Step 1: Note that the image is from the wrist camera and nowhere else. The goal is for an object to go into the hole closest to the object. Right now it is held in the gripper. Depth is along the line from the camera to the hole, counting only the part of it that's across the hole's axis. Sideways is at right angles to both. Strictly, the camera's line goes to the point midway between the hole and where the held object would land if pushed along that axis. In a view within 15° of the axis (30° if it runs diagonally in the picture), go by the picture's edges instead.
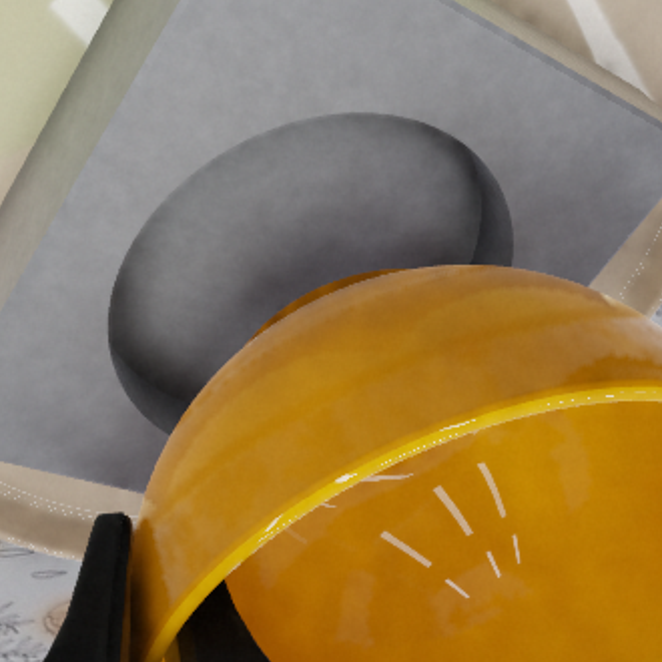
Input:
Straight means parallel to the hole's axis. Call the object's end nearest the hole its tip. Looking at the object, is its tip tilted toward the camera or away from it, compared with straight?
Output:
toward

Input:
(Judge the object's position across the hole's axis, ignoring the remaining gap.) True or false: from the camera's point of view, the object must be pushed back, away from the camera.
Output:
False

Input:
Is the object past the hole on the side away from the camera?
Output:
Yes

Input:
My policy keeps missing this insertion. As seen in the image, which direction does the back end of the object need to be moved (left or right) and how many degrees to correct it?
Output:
Right, 3 degrees

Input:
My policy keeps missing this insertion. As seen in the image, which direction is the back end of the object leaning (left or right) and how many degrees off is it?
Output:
Left, 3 degrees

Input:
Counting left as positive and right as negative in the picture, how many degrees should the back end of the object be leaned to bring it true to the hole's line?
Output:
-3°
